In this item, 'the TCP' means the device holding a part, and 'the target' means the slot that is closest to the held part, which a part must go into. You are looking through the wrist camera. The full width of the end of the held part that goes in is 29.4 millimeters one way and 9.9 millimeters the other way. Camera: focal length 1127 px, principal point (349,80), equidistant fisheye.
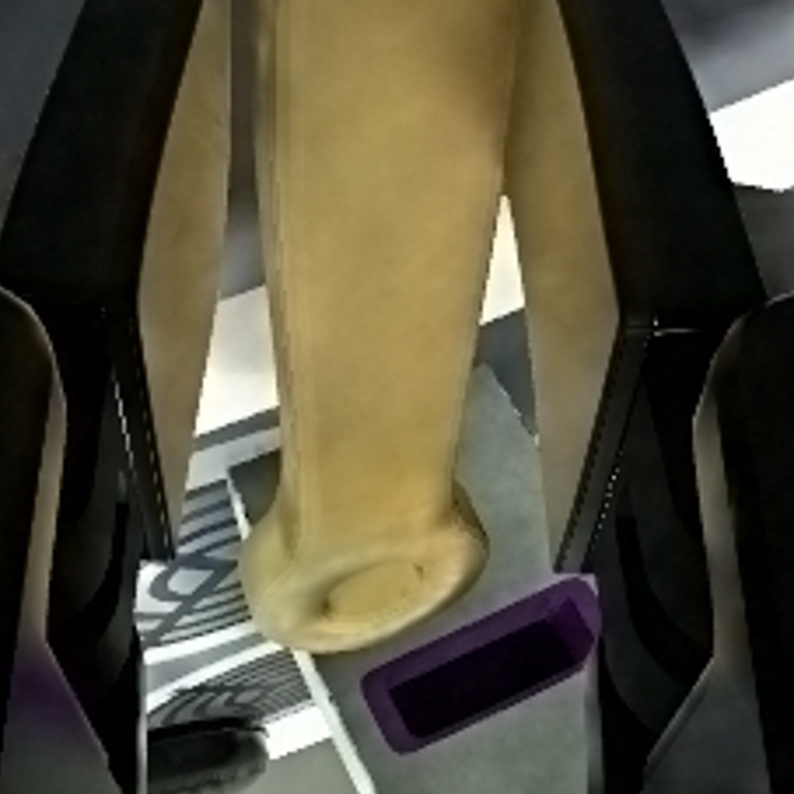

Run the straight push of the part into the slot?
Not yet. Swing the part's back end 14 deg down in the image, pivoting on its leading end. Turn it 7 deg counterclockwise, as seen from its back end. Move the part 19.4 mm right and 1.8 mm down in the image. Then push it straight in.

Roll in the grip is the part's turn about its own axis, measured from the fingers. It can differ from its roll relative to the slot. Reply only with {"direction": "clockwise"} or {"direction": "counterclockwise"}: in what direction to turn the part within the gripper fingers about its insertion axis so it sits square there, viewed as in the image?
{"direction": "clockwise"}

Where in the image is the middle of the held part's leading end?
(361,619)

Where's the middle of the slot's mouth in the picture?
(492,664)

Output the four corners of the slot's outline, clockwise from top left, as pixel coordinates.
(379,673), (565,586), (602,650), (413,742)

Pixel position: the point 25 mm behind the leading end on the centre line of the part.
(366,515)

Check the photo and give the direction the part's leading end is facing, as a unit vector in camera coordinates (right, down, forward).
[-0.01, 0.83, 0.56]

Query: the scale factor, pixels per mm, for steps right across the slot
6.8

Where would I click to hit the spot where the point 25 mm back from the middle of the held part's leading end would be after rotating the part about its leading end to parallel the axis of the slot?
(364,564)

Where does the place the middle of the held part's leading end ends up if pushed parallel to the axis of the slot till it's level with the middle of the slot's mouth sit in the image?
(359,655)
